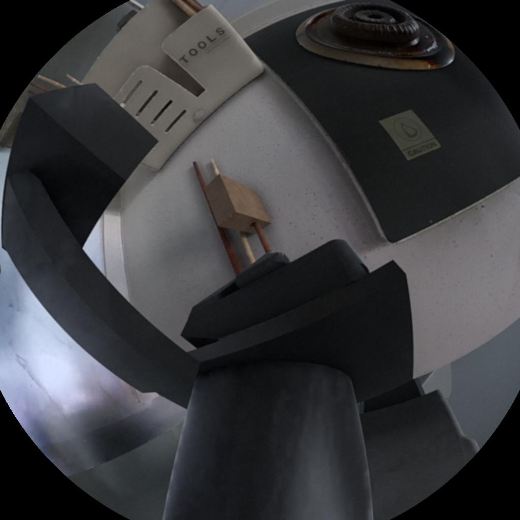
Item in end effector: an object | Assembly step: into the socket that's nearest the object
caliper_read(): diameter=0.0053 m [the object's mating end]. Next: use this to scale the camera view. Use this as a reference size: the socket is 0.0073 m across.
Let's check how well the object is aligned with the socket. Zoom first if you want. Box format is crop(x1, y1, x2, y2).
crop(210, 190, 310, 290)
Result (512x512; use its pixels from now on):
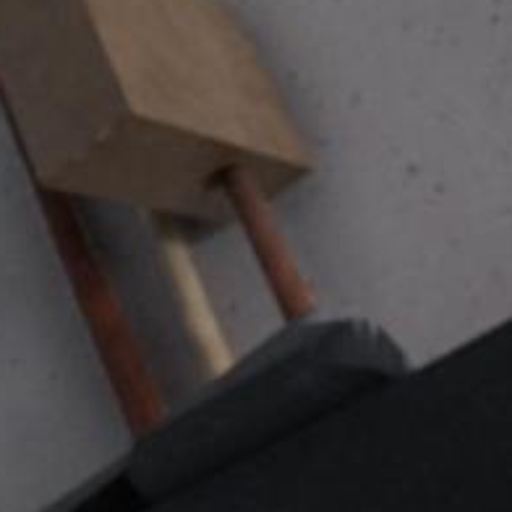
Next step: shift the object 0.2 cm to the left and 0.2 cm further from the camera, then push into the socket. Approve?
Yes. It's already straight, so go ahead.
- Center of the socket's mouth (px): [222, 177]
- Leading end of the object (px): [233, 173]
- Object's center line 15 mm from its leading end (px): [272, 255]
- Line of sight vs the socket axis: 66°
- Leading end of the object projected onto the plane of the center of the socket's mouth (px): [231, 169]
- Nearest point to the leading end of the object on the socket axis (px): [224, 182]
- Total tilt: 1°
